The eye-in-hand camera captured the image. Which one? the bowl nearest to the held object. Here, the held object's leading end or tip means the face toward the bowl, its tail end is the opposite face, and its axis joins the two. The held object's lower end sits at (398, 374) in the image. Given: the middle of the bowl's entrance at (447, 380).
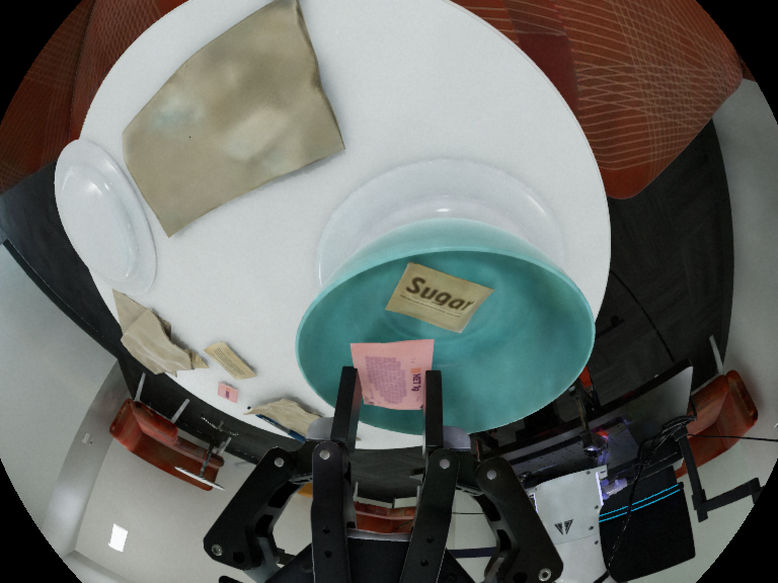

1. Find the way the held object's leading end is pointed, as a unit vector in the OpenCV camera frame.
[0.07, -0.66, 0.75]
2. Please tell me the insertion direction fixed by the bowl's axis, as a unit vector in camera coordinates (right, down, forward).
[0.07, -0.65, 0.76]
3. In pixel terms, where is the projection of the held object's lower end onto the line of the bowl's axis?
(448, 395)
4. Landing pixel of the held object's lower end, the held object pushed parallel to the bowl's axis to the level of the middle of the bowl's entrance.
(399, 357)
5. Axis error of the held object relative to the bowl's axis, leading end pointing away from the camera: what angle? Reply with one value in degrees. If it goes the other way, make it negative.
-1
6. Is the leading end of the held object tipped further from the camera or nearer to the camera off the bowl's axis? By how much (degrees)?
1 degree nearer
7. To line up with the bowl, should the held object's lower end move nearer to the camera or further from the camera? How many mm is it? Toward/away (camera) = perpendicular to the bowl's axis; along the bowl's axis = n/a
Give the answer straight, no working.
22.2 mm further
